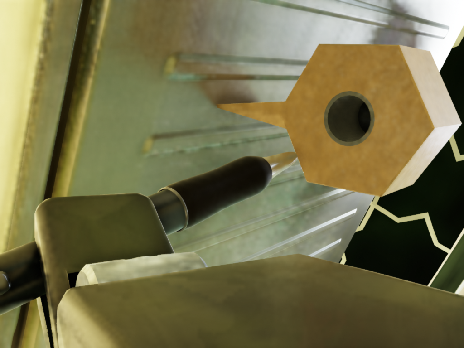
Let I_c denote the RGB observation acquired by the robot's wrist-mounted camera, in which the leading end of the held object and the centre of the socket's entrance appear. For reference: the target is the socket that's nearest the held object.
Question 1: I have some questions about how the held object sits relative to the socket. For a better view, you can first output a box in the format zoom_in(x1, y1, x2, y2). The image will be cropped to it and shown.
zoom_in(200, 50, 430, 280)
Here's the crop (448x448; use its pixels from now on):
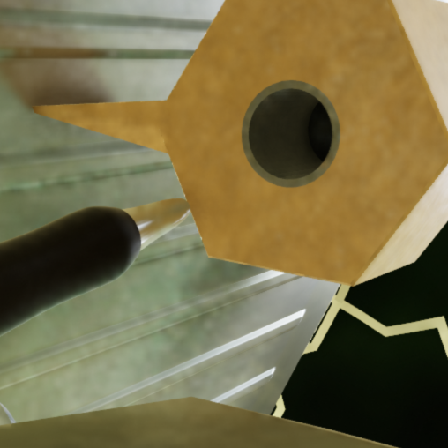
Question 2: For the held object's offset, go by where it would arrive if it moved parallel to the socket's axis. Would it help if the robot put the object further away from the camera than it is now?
No
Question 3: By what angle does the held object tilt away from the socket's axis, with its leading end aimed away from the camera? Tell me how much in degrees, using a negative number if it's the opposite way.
-5
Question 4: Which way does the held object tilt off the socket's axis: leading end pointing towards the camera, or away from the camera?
Towards
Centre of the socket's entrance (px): (289, 134)
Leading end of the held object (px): (183, 207)
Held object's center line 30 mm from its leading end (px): (49, 265)
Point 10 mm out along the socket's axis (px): (259, 136)
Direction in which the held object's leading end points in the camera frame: [0.66, -0.28, 0.70]
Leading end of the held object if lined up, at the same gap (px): (236, 138)
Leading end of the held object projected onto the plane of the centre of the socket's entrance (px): (237, 197)
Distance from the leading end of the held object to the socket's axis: 13.7 mm
